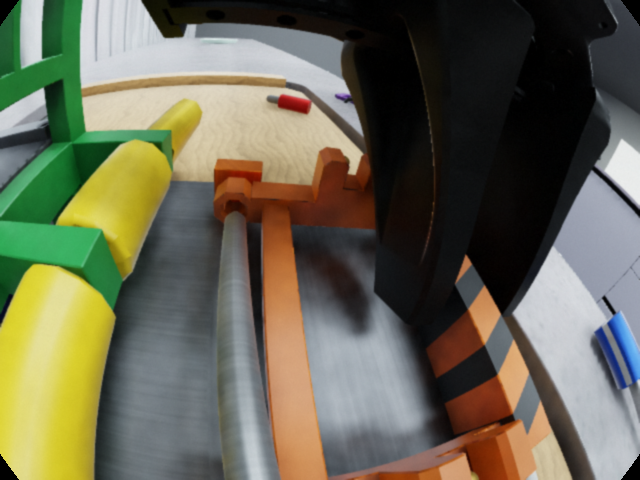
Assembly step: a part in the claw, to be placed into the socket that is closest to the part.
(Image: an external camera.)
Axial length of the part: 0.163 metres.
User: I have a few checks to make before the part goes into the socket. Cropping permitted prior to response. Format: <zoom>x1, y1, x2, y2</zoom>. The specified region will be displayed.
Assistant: <zoom>180, 190, 320, 330</zoom>
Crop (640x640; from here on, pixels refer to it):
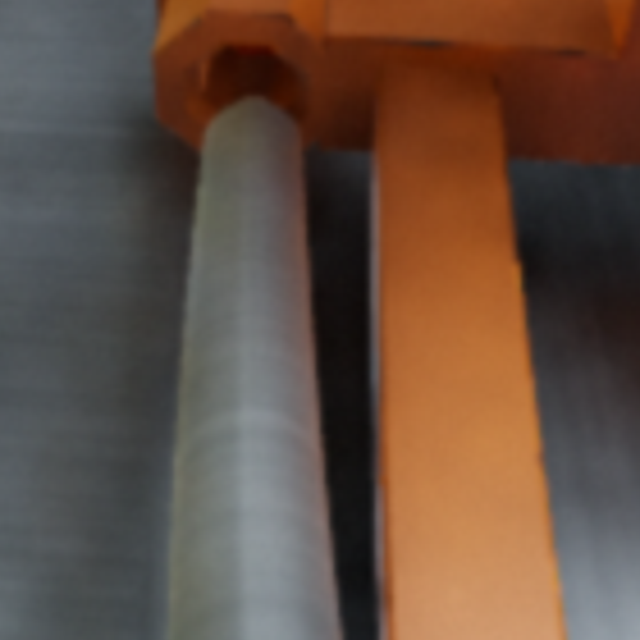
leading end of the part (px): [254, 112]
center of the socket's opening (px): [246, 92]
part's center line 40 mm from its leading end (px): [252, 568]
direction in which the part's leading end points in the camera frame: [-0.26, -0.49, 0.83]
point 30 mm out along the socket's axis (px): [203, 458]
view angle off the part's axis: 24.1 degrees
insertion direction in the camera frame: [-0.16, -0.69, 0.70]
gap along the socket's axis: 4.8 mm
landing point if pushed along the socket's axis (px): [260, 67]
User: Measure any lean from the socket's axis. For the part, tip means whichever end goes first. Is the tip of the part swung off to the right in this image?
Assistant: No.
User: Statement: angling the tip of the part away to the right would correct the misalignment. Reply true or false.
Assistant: true
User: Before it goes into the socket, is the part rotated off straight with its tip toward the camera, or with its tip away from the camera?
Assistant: It's rotated with its tip away from the camera.
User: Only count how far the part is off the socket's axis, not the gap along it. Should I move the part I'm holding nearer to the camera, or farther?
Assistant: I should move it farther.
